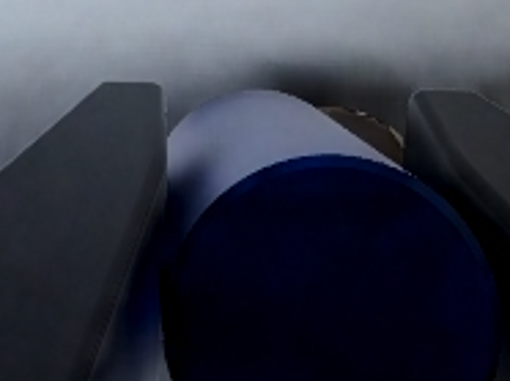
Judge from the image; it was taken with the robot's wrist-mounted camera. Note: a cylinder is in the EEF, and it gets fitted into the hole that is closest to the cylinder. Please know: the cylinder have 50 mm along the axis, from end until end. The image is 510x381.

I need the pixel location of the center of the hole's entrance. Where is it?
(328, 217)

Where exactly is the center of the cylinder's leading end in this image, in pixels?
(256, 194)

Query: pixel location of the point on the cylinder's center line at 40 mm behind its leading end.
(308, 286)

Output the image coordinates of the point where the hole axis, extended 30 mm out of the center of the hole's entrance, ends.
(363, 287)

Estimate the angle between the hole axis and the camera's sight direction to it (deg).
9 degrees

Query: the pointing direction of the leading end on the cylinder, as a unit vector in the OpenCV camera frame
[0.02, 0.08, 1.00]

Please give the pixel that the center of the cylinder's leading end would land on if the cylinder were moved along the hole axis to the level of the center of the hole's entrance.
(255, 190)

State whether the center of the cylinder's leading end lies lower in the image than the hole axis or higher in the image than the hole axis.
Higher

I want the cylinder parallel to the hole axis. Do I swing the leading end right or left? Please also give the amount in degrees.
Right, 3 degrees

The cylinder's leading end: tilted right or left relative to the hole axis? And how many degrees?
Left, 3 degrees

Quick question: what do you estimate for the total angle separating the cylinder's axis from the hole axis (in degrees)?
3 degrees
